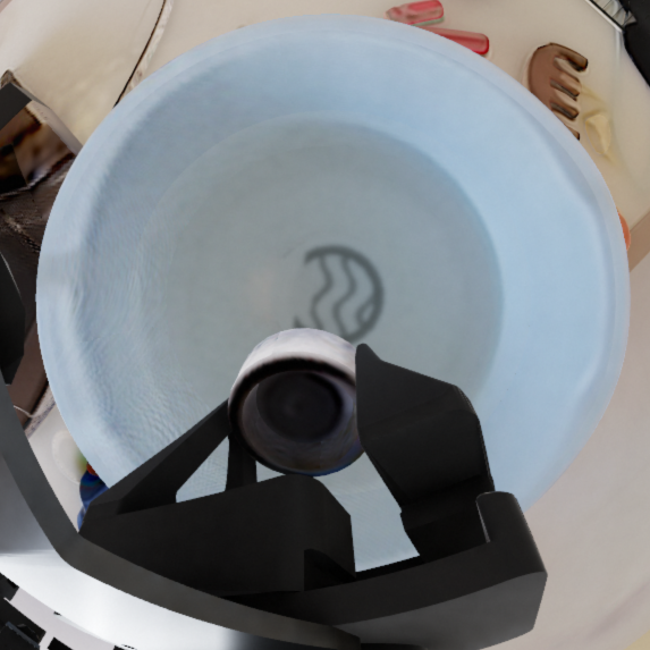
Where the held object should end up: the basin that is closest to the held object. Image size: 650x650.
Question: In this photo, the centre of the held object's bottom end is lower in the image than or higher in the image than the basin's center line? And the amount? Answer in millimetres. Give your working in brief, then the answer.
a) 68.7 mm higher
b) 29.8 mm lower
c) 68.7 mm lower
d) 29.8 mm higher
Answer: Leading end at (306, 393), basin at (321, 318)
Gap along the axis ≈ 6.2 mm
Pushed straight in, it lands at (307, 389)
Its miss has a component of 71.5 px toward the bottom of the picture
Scale that way ≈ 2.4 px/mm
Offset = 71.5 / 2.4 = 29.8 mm
Answer: b
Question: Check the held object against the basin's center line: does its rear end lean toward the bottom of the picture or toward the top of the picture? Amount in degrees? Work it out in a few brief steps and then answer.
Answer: Leading end at (306, 393)
20 mm back along its center line: (300, 421)
If it were straight, that would be at (302, 412)
The difference has a component of 9.8 px toward the bottom of the picture
At about 2.63 px/mm, that's 9.8 / 2.63 = 3.7 mm
Its rear end leans asin(3.7 / 20) = 11° that way, so its leading end points toward the top of the picture
Answer: 11° down
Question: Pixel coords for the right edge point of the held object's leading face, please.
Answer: (375, 395)
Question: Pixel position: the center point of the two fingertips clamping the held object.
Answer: (300, 384)
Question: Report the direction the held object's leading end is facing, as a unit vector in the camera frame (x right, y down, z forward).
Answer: [0.05, -0.36, 0.93]
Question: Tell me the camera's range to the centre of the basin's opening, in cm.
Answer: 14.5 cm
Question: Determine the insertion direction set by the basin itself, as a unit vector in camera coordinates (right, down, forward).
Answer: [0.03, -0.18, 0.98]
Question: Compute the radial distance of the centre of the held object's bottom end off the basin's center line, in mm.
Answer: 30.4
